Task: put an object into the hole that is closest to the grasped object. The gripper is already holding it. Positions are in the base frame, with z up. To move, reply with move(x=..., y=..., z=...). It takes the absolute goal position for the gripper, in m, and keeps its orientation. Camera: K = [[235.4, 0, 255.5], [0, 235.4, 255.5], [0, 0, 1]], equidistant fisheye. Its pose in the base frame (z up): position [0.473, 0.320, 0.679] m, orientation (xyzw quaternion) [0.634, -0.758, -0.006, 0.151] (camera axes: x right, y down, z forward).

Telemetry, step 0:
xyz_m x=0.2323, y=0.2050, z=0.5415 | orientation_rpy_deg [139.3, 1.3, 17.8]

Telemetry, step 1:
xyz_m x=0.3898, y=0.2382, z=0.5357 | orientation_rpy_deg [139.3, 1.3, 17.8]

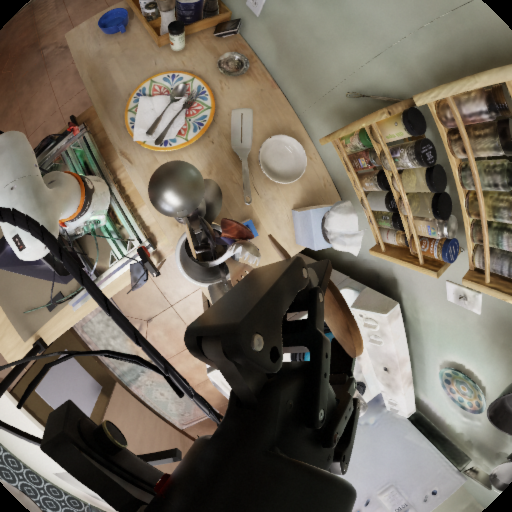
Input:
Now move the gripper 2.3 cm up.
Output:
move(x=0.3898, y=0.2382, z=0.5587)
